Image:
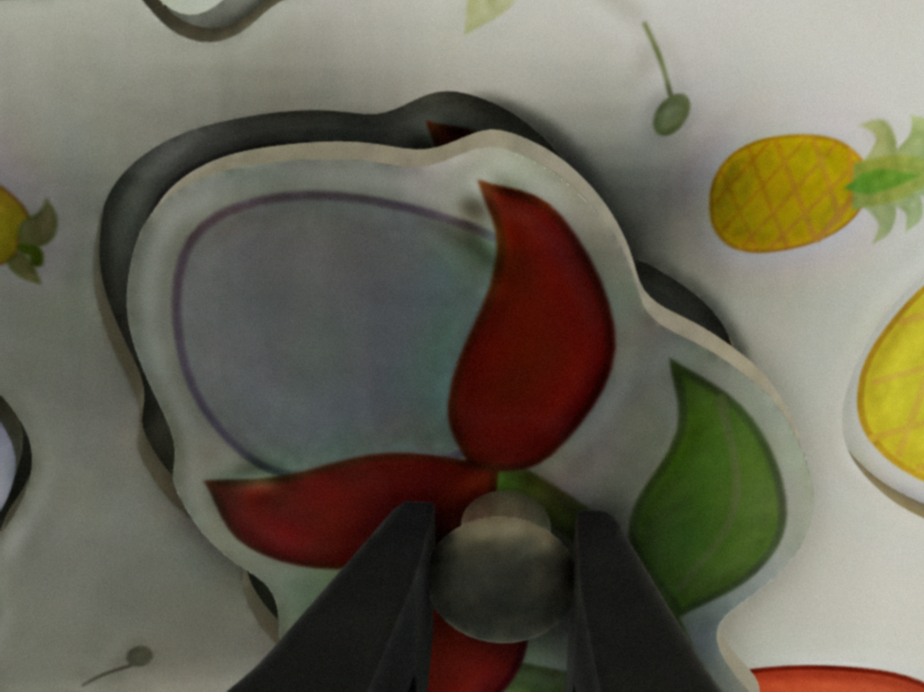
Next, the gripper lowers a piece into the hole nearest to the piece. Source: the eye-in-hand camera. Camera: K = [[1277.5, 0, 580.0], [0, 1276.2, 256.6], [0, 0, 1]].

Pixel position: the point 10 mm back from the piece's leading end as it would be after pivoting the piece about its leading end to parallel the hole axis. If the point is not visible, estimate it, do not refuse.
(511, 541)
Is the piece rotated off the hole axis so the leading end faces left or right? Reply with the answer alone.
right
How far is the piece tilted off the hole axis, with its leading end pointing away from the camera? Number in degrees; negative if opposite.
2.9
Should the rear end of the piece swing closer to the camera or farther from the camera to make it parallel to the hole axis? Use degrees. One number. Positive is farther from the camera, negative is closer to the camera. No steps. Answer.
2.9
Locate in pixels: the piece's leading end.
(496, 470)
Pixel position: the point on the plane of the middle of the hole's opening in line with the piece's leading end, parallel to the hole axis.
(486, 419)
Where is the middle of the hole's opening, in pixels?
(453, 424)
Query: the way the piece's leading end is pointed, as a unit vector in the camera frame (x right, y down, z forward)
[0.00, -0.45, 0.89]
